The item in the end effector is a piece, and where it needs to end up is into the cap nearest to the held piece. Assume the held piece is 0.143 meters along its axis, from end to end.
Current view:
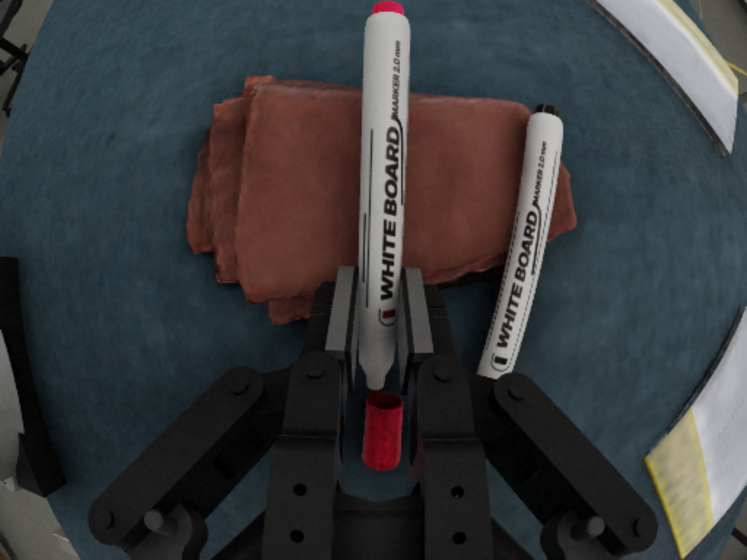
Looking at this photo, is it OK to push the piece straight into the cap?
No. Tilt the piece's tail end 7 deg away from the camera, pivoting on its leading end. Shift the piece 4 mm right and 3 mm away from the camera. Then slide it straight in.
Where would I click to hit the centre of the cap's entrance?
(384, 401)
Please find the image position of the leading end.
(374, 397)
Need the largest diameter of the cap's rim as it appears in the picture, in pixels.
32
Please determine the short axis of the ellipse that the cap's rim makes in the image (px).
15
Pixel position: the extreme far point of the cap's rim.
(385, 393)
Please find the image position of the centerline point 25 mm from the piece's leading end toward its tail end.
(377, 341)
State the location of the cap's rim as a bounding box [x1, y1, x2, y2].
[368, 393, 401, 409]
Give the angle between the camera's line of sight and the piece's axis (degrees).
54
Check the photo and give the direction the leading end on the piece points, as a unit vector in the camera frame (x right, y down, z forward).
[-0.03, 0.96, 0.27]
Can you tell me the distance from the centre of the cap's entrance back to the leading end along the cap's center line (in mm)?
3
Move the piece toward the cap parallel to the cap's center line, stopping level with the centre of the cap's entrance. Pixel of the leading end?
(374, 404)
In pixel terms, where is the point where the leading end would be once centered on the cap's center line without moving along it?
(385, 394)
